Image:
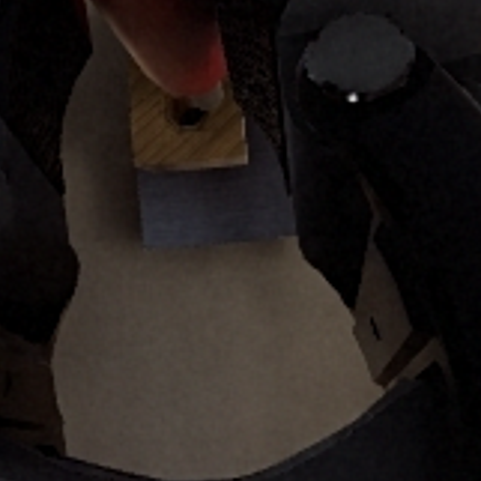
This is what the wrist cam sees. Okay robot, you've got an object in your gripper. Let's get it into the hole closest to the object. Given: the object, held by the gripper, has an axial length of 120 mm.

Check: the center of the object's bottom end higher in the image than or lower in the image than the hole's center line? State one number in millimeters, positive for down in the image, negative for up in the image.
-3

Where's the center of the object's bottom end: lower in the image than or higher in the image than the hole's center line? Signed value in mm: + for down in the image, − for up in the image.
-3

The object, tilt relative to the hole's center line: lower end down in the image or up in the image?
Down

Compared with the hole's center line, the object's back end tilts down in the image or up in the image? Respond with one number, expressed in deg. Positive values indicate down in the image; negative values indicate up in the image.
-3

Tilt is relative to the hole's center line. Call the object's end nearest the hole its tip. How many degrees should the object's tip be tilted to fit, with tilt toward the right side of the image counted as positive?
-2°

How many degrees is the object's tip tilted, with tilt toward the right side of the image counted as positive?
2°

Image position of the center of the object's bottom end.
(207, 95)

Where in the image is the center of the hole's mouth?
(184, 107)

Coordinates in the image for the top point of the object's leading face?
(207, 80)

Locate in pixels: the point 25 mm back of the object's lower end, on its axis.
(196, 73)

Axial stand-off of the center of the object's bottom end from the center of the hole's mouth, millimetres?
Hard to tell when looking along the axis: probably 0 to 7 mm. A side view would settle it.

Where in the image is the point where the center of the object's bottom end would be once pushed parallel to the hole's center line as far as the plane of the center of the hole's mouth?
(208, 96)

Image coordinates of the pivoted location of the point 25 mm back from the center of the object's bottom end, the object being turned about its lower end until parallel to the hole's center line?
(199, 77)

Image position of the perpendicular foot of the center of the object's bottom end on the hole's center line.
(183, 106)

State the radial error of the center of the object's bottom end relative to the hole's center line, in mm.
7

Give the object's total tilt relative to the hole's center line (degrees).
3
